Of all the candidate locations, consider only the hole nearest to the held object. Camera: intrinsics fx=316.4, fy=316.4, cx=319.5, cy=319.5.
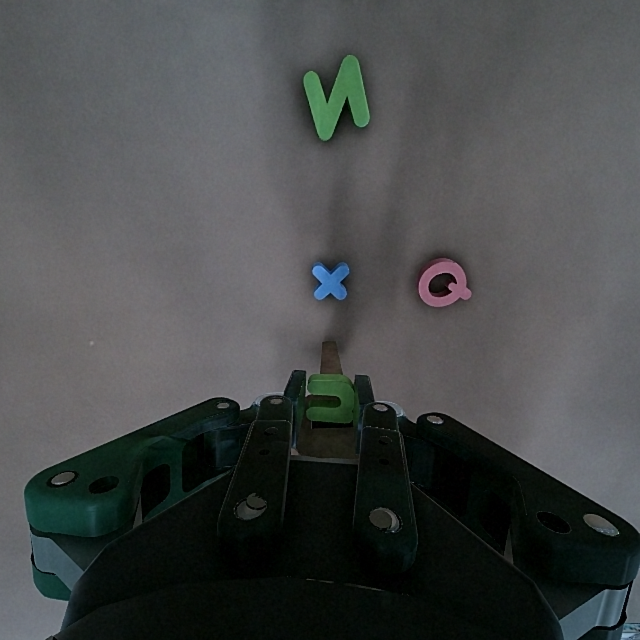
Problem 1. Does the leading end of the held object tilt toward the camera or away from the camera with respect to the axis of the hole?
Toward
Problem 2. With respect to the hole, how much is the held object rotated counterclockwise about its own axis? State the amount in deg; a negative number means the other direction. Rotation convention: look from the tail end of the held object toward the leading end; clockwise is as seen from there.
-3
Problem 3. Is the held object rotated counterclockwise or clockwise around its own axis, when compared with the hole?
Clockwise
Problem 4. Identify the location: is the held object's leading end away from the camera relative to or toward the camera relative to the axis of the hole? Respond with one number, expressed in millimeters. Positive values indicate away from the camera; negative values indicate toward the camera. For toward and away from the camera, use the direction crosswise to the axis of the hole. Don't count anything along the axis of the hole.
-3.2
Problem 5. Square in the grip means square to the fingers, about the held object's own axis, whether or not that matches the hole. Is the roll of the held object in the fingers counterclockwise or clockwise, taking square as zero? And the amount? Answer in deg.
1° counterclockwise
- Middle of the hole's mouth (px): [334, 421]
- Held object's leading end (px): [331, 419]
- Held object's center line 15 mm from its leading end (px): [331, 392]
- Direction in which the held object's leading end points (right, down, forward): [0.00, 0.97, 0.23]
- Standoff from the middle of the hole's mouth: 4.8 mm
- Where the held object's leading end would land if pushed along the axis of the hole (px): [331, 425]
